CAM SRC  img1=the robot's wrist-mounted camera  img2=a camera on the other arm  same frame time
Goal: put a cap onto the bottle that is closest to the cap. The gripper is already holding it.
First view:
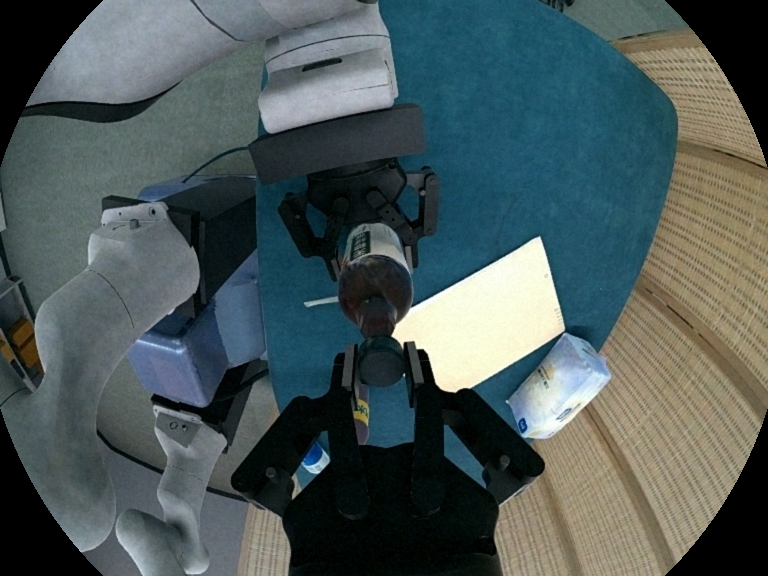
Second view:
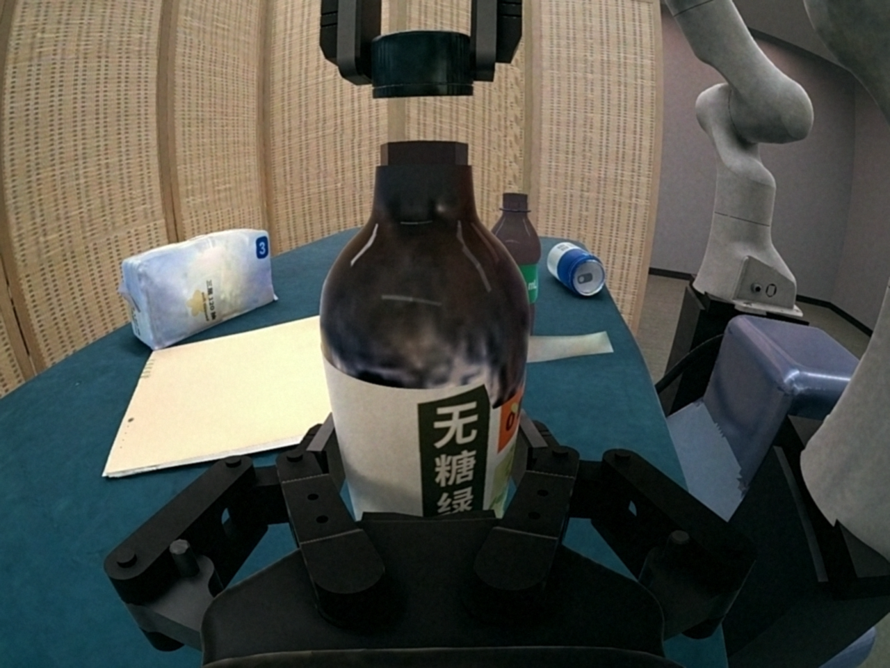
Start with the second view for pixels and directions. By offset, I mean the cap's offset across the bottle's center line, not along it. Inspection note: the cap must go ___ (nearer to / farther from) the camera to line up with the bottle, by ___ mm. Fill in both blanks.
Nearer to, 8 mm
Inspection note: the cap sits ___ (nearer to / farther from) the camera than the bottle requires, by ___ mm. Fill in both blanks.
Farther from, 8 mm
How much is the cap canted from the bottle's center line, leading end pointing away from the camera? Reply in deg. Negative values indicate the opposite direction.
+10
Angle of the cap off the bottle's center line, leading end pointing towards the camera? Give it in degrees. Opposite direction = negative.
-10
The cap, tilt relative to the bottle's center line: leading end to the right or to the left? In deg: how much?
right, 2 degrees
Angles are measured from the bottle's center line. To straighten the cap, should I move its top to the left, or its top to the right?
Top to the right
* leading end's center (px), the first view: (380, 353)
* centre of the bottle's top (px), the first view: (377, 330)
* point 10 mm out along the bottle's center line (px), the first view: (377, 339)
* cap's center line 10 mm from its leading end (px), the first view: (381, 361)
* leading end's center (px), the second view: (422, 96)
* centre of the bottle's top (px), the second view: (424, 143)
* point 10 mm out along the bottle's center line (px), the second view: (424, 109)
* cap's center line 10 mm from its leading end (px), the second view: (422, 64)
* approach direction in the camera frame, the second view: [-0.01, 0.91, 0.41]
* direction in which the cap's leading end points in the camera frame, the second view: [0.01, 0.82, 0.57]
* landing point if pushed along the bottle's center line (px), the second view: (422, 145)
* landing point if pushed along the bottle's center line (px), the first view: (379, 339)
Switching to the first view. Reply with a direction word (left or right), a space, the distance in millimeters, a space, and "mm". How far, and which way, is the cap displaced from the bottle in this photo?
right 2 mm
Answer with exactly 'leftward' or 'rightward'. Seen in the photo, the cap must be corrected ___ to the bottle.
leftward
